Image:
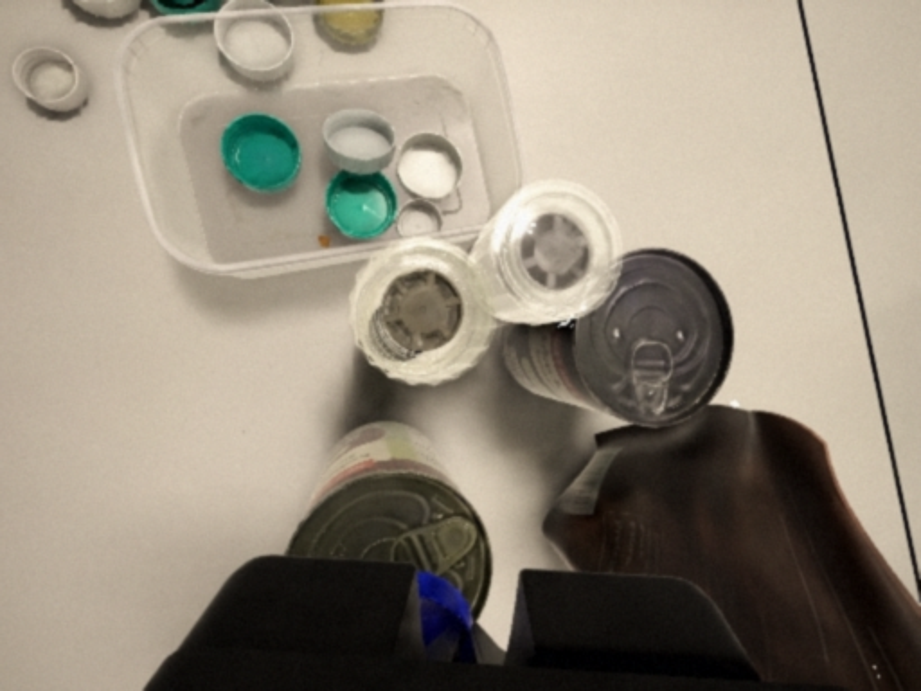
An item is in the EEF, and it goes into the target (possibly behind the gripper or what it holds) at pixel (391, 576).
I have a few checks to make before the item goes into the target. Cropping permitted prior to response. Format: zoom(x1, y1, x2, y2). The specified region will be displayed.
zoom(230, 291, 630, 691)
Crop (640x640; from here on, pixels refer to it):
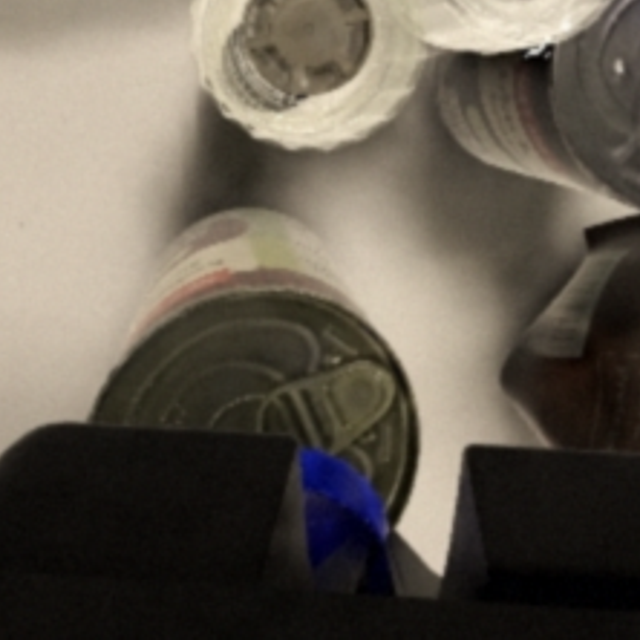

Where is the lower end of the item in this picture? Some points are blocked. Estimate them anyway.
(293, 525)

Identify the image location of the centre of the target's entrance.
(257, 457)

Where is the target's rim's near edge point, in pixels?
(239, 294)

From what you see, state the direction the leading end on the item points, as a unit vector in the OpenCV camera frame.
[0.03, -0.19, 0.98]

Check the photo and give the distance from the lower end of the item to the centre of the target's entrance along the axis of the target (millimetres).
9.9

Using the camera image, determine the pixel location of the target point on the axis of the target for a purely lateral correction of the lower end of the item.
(259, 482)

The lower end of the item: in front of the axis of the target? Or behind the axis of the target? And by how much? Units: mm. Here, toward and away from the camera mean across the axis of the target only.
10.5 mm behind

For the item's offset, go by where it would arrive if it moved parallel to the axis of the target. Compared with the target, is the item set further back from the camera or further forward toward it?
Further back

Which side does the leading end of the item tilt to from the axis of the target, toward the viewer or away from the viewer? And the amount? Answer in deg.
10° toward

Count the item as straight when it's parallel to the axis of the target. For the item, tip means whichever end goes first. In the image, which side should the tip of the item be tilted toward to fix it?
Left

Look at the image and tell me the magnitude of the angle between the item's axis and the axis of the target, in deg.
17
